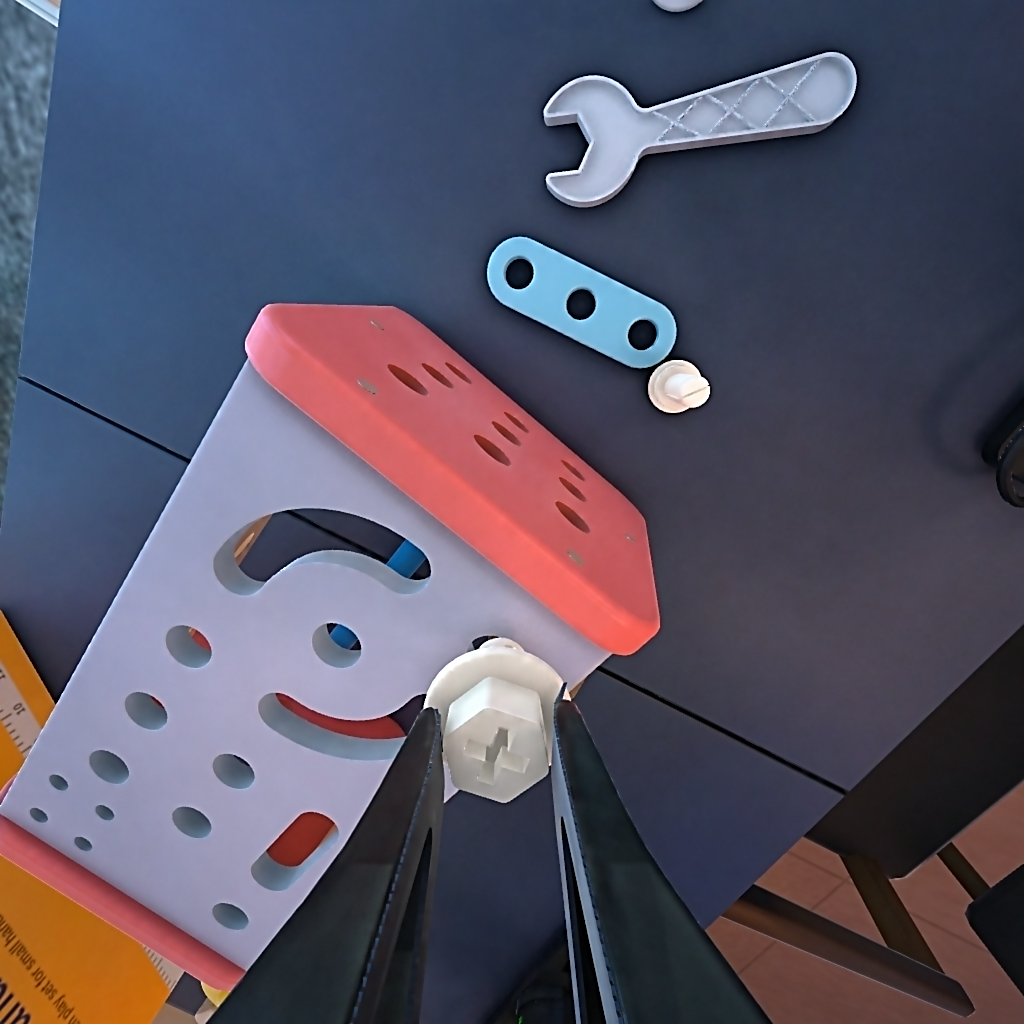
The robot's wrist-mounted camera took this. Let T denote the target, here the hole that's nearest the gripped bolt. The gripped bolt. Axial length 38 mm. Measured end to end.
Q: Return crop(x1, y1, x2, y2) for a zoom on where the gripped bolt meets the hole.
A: crop(380, 560, 640, 820)
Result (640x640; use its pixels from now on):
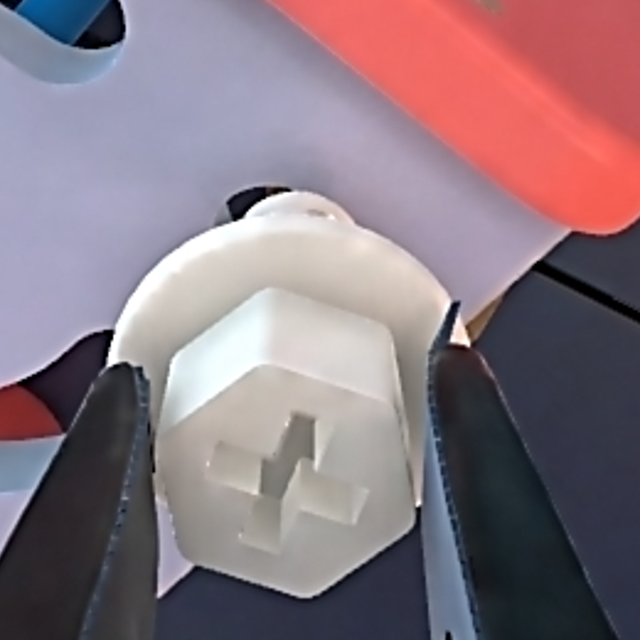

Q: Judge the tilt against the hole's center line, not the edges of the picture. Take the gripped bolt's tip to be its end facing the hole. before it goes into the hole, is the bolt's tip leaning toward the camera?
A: no

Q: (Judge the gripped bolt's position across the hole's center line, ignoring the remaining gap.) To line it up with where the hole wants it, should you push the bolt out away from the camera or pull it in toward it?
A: Push out

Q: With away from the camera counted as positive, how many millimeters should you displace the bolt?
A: 4.6 mm

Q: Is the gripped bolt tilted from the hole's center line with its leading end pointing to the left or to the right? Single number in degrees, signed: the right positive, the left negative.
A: -6

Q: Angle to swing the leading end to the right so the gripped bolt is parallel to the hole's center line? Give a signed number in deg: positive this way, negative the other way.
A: 6
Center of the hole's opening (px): (274, 244)
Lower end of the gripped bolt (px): (294, 239)
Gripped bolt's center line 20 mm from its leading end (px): (288, 348)
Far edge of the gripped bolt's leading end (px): (281, 289)
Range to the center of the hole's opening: 14.2 cm
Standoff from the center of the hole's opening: 0.0044 m
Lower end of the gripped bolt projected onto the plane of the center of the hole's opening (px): (300, 216)
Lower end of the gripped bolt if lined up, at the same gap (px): (268, 267)
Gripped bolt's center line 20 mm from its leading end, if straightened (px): (261, 363)
